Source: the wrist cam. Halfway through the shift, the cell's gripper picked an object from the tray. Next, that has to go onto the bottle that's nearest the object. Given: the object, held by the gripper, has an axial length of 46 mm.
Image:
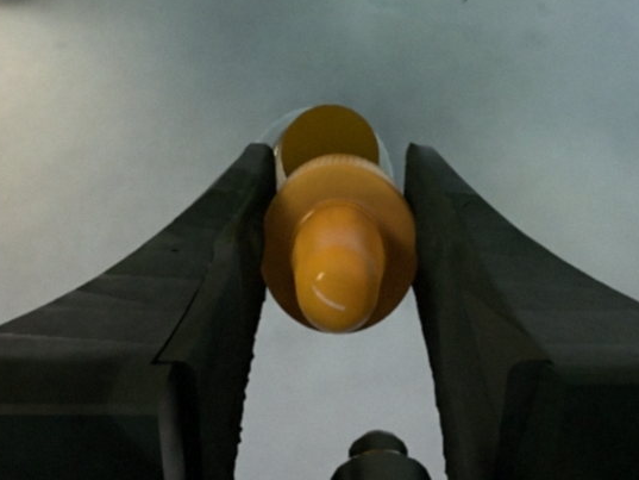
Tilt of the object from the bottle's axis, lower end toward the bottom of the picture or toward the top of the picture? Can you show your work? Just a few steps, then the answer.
Lower end at (339, 226)
30 mm back along its center line: (338, 264)
If it were straight, that would be at (353, 221)
The difference has a component of 43.3 px toward the bottom of the picture
At about 6.58 px/mm, that's 43.3 / 6.58 = 6.6 mm
Its top leans asin(6.6 / 30) = 13° that way, so its lower end points toward the top of the picture
Answer: Up
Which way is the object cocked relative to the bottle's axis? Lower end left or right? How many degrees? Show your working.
Lower end at (339, 226)
30 mm back along its center line: (338, 264)
If it were straight, that would be at (353, 221)
The difference has a component of 14.5 px left
At about 6.04 px/mm, that's 14.5 / 6.04 = 2.4 mm
Its top leans asin(2.4 / 30) = 5° that way, so its lower end points right
Answer: Right, 5°
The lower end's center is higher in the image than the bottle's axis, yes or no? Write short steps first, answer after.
Lower end at (339, 226), bottle at (330, 152)
Gap along the axis ≈ 13.3 mm
Pushed straight on, it lands at (335, 227)
Its miss has a component of 74.7 px toward the bottom of the picture
Scale that way ≈ 4.2 px/mm
Offset = 74.7 / 4.2 = 17.8 mm
Answer: No
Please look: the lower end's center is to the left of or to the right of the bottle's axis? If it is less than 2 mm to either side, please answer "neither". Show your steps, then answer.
Lower end at (339, 226), bottle at (330, 152)
Gap along the axis ≈ 13.3 mm
Pushed straight on, it lands at (335, 227)
Its miss has a component of 5.6 px right
Scale that way ≈ 4.01 px/mm
Offset = 5.6 / 4.01 = 1.4 mm
Answer: neither
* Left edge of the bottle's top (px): (280, 152)
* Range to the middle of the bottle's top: 13.8 cm
